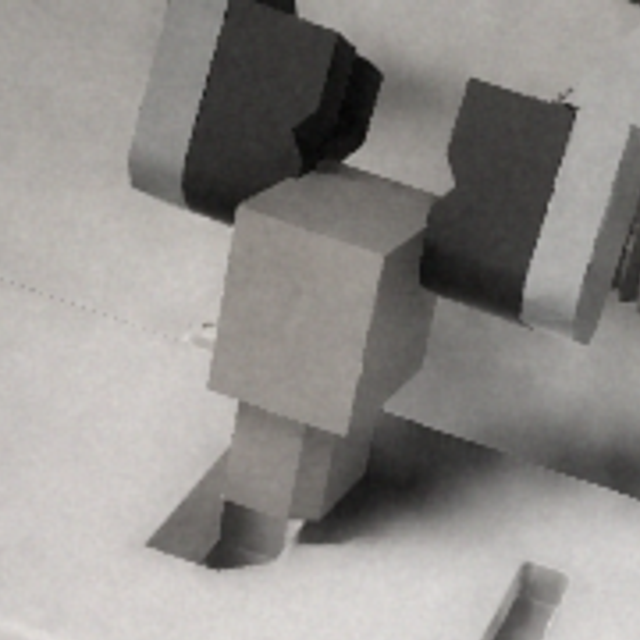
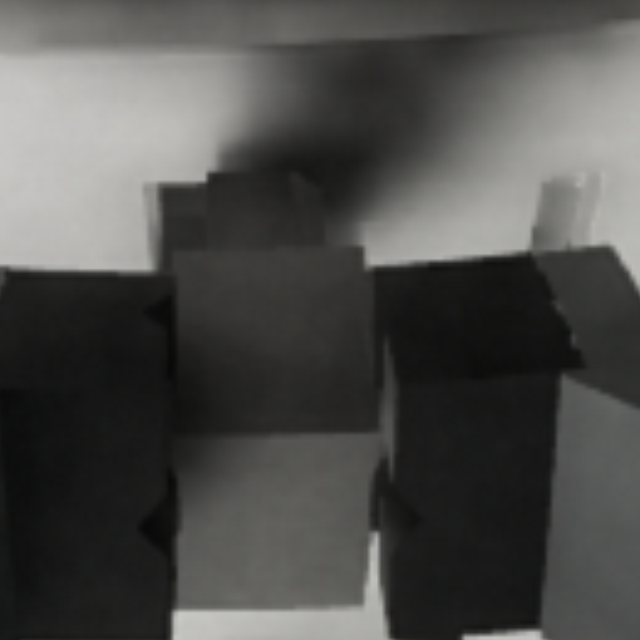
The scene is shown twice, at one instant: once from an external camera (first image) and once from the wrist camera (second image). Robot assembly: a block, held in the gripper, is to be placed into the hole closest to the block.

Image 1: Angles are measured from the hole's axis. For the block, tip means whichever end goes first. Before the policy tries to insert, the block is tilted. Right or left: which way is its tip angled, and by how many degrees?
Left, 2 degrees
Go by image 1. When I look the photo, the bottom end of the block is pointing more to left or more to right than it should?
left
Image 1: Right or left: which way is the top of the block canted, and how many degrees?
Right, 2 degrees
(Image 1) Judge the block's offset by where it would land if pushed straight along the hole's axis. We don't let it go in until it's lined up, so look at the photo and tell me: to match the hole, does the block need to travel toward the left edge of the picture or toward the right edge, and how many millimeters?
Toward the left edge, 5 mm
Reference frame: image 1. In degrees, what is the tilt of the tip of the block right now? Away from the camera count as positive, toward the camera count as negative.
-9°
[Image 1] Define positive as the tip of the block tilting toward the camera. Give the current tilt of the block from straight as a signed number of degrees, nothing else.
9
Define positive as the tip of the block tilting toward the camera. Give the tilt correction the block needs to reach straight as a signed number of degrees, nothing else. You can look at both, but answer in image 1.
-9
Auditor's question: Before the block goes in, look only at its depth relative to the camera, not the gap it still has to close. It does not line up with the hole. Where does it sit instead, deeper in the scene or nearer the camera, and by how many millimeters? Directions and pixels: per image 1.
Deeper in the scene, 3 mm
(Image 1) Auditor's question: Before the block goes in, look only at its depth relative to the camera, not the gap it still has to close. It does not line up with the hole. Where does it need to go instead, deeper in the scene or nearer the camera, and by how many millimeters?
Nearer the camera, 3 mm
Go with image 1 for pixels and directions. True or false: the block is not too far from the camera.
False
